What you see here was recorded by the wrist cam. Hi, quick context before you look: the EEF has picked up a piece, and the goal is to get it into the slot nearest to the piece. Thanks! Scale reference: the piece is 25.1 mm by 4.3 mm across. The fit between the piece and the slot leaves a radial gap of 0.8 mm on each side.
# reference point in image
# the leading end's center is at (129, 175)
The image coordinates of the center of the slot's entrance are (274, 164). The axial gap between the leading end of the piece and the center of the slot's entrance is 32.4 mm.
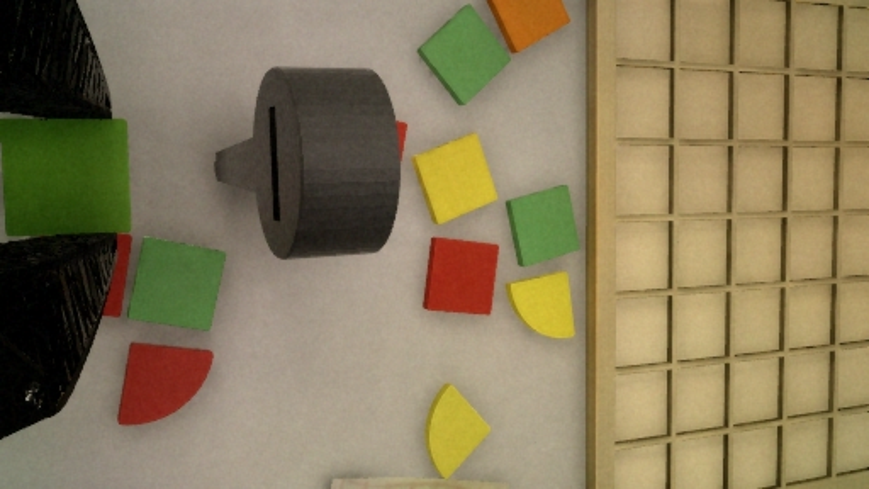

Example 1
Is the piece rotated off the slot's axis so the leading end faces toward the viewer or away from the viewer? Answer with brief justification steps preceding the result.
If it were straight, the piece would be seen about 85° from end-on
It's seen about 91° from end-on
Its back end leans 91 - 85 = 6° away from the viewer, so its leading end points toward the viewer
Final answer: Toward
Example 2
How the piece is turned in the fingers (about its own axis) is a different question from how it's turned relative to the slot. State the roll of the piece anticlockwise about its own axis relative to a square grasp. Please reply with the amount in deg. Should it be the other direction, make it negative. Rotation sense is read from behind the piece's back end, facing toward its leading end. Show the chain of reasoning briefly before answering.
Across its leading end, its midline runs from (127, 118) to (131, 232)
Square in the fingers, that would run from (127, 119) to (131, 232)
So it's rolled about 1° clockwise
Final answer: -1
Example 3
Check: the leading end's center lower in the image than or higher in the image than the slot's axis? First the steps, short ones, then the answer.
Leading end at (129, 175), slot at (274, 164)
Gap along the axis ≈ 32.4 mm
Pushed straight in, it lands at (273, 171)
Its miss has a component of 7.4 px toward the bottom of the picture
Scale that way ≈ 4.26 px/mm
Offset = 7.4 / 4.26 = 1.7 mm
Final answer: Lower
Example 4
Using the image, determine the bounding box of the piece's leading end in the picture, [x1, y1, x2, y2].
[126, 118, 131, 233]
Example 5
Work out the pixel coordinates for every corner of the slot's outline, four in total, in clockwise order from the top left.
(268, 107), (275, 105), (280, 221), (273, 220)
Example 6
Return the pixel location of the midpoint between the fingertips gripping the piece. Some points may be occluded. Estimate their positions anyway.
(94, 176)
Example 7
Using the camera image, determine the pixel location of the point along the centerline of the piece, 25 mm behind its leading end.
(5, 177)
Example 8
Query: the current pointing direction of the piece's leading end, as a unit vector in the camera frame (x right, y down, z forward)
[0.95, -0.04, 0.29]
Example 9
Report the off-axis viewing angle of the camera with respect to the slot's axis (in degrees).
76°
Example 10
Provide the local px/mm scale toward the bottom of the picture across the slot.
4.3
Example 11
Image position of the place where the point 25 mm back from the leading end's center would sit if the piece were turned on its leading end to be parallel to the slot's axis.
(4, 179)
